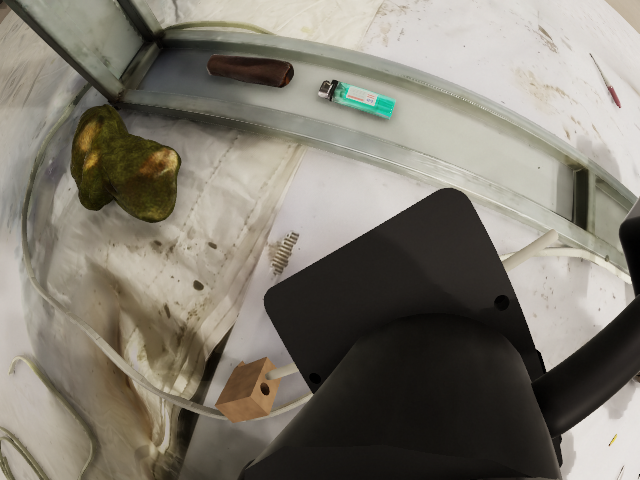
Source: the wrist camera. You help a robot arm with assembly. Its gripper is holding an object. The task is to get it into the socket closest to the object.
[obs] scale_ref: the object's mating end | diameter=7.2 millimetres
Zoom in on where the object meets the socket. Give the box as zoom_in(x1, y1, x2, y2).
zoom_in(230, 340, 330, 440)
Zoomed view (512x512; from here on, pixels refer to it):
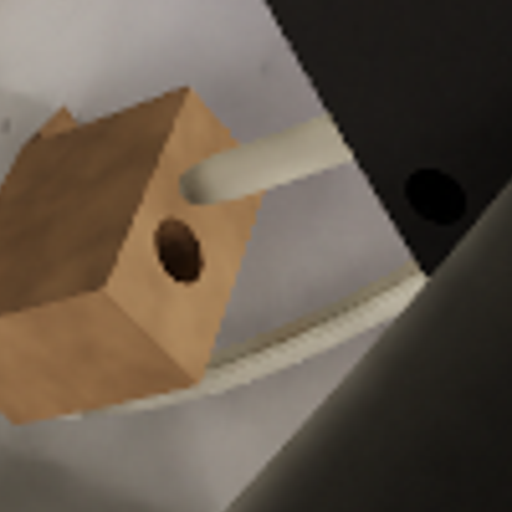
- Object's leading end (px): [185, 190]
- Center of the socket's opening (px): [179, 250]
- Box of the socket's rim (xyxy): [154, 217, 203, 284]
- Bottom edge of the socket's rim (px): [192, 284]
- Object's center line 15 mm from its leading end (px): [262, 164]
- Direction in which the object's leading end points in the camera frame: [-0.82, 0.49, 0.31]
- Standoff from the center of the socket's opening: 0.9 mm
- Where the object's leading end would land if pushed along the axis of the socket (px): [180, 191]

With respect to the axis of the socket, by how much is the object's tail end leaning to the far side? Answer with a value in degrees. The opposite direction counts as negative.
-3

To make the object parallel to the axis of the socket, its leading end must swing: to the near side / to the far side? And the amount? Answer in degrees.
3° to the near side

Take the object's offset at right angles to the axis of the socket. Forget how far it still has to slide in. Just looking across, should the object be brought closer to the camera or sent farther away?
closer

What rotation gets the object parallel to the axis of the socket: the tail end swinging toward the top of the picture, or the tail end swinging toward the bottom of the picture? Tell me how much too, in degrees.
0°
